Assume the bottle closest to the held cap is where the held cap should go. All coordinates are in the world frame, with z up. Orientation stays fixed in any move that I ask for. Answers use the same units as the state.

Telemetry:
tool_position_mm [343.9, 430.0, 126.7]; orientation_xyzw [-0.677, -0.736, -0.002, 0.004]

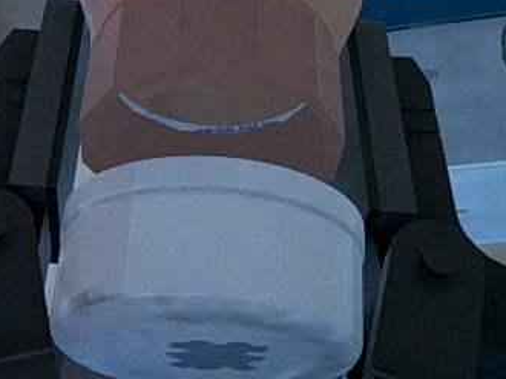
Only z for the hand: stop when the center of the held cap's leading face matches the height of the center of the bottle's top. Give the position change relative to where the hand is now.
[0.0, 0.0, -4.2]
